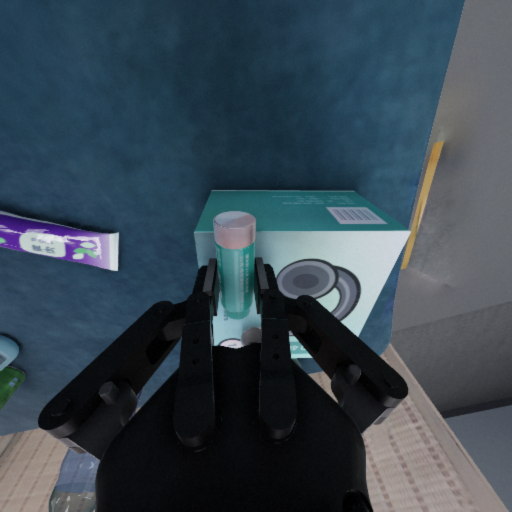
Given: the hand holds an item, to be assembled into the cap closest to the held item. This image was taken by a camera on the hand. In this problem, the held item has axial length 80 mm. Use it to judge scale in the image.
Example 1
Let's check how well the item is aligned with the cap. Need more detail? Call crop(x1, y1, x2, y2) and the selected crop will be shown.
crop(130, 200, 300, 370)
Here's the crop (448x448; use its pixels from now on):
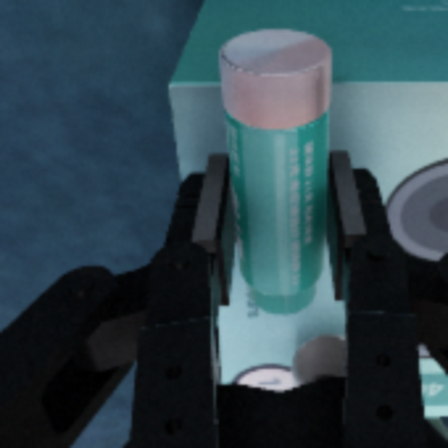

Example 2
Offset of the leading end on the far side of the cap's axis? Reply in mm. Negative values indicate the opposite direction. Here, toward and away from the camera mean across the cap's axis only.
1

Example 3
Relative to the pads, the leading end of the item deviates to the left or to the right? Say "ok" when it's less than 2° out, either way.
ok
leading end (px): [283, 287]
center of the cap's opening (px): [328, 363]
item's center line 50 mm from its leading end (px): [279, 155]
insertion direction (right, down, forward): [-0.03, 0.84, 0.54]
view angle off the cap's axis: 36°
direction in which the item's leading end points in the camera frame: [-0.03, 0.83, 0.56]
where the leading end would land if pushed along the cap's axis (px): [284, 361]
